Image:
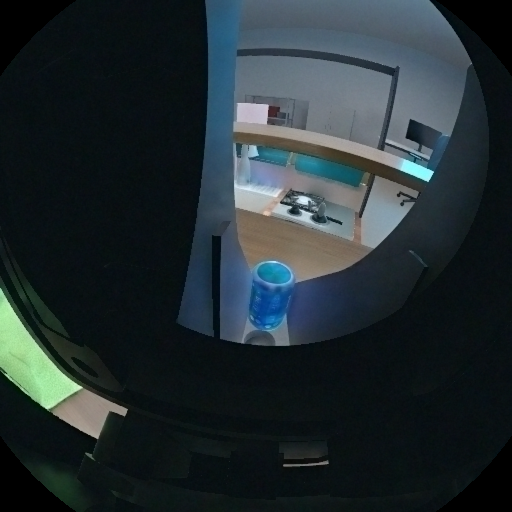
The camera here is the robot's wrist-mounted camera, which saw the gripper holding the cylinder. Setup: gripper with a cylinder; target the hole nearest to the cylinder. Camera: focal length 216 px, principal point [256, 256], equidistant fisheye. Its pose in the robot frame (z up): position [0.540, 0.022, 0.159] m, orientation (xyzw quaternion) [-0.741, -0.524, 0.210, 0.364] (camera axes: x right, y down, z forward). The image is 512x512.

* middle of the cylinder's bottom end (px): [265, 317]
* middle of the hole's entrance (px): [259, 343]
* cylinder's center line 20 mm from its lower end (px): [270, 294]
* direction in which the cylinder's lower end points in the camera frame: [-0.11, 0.80, 0.59]
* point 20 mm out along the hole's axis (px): [262, 330]
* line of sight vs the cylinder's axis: 38.1°
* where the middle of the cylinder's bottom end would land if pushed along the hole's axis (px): [260, 343]
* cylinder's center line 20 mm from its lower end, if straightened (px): [269, 296]

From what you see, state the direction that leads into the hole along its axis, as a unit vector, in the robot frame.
[0.00, 0.00, -1.00]

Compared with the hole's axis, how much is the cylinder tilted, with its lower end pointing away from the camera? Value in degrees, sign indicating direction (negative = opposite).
-4.2

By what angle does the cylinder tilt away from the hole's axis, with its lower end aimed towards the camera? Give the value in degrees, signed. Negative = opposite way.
+4.2

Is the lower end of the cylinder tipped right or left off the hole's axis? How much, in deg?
1.4° left
